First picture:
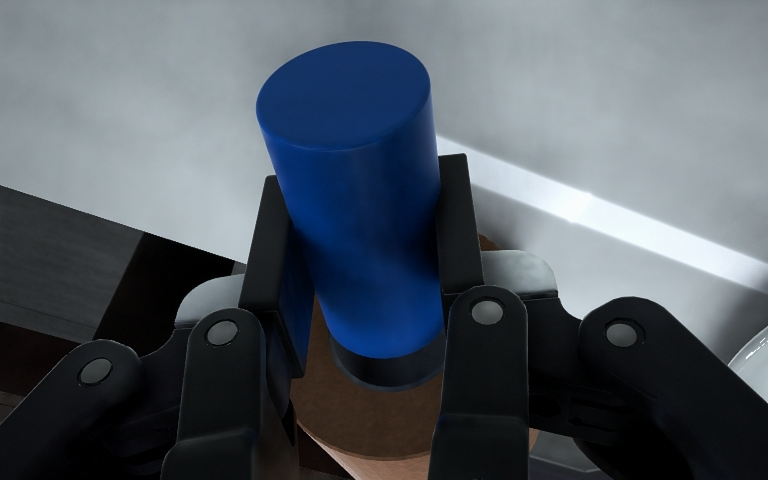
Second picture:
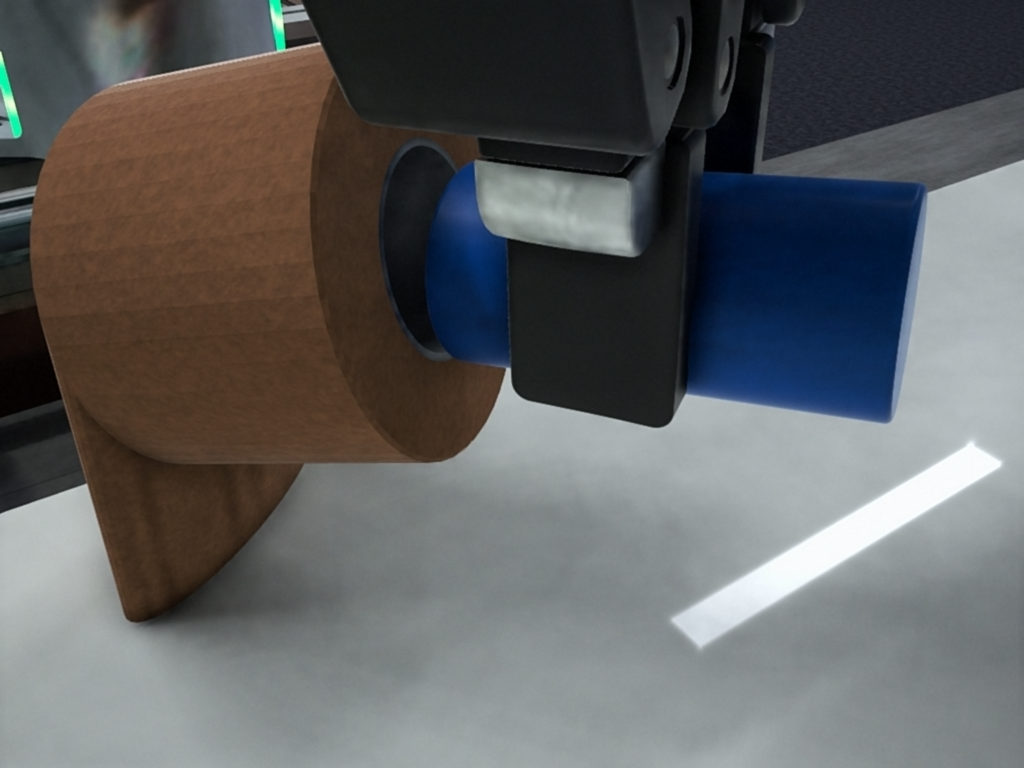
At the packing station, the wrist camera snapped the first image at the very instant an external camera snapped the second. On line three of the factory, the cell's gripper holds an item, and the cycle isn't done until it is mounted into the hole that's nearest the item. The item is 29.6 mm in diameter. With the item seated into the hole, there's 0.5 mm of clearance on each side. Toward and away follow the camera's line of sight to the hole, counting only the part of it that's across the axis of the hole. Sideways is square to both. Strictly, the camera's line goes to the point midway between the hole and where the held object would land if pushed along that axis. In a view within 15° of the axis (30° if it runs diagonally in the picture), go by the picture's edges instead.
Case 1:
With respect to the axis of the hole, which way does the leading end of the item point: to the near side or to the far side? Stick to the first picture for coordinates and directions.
Near side

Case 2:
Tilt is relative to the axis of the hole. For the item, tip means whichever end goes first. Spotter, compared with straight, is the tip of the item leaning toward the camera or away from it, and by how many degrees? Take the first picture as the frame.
Toward the camera, 5°

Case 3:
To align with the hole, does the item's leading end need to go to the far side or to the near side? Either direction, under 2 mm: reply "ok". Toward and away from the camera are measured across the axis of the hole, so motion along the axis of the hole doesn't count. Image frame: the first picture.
Near side

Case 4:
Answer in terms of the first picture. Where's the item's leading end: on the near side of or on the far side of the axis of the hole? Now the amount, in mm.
Far side, 2 mm

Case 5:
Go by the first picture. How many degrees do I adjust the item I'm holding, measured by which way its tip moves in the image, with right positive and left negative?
9°

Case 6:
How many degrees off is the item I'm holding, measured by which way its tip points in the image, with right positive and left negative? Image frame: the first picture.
-9°
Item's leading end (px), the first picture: [388, 304]
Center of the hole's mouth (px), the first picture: [395, 324]
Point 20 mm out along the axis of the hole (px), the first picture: [373, 283]
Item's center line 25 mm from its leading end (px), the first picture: [372, 232]
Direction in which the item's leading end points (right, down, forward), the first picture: [0.13, 0.66, 0.74]
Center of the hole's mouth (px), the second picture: [435, 250]
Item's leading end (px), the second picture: [473, 262]
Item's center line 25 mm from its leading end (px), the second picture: [634, 278]
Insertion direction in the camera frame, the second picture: [-0.92, 0.04, 0.38]
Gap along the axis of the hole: 5 mm
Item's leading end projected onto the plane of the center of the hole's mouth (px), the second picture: [440, 265]
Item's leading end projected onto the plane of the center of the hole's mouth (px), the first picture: [393, 315]

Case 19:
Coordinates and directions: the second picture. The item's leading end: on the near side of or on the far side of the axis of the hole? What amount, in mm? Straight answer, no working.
Far side, 1 mm

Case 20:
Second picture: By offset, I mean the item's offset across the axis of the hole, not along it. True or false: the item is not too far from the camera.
False

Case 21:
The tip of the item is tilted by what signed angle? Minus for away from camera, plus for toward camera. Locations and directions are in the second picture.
-3°

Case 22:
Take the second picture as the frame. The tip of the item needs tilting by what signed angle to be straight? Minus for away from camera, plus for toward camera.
+3°
